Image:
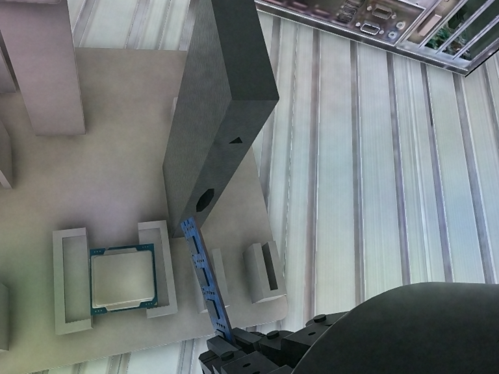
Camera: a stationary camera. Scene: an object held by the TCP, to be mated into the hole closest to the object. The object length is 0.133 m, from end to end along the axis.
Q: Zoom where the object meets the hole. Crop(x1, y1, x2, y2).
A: crop(20, 74, 320, 374)
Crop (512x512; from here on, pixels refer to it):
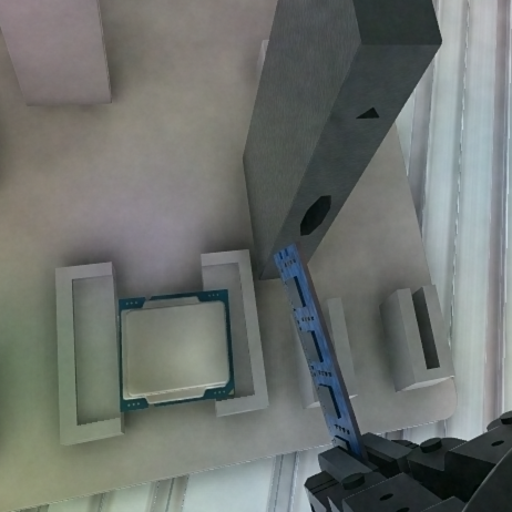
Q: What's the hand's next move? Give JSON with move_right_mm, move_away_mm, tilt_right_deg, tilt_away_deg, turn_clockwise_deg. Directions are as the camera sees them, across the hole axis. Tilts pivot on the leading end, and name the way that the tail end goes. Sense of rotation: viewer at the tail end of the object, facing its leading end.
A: {"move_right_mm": 9.5, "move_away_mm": 14.2, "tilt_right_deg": -8, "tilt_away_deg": -14, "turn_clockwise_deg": 0}
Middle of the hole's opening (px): (314, 216)
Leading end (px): (285, 248)
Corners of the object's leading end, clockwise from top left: (273, 255), (294, 242), (299, 241), (277, 254)
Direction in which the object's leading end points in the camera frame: [-0.31, -0.95, 0.08]
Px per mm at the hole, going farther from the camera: 1.1
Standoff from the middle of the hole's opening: 12.6 mm
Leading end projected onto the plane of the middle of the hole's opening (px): (279, 205)
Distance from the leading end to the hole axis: 17.1 mm
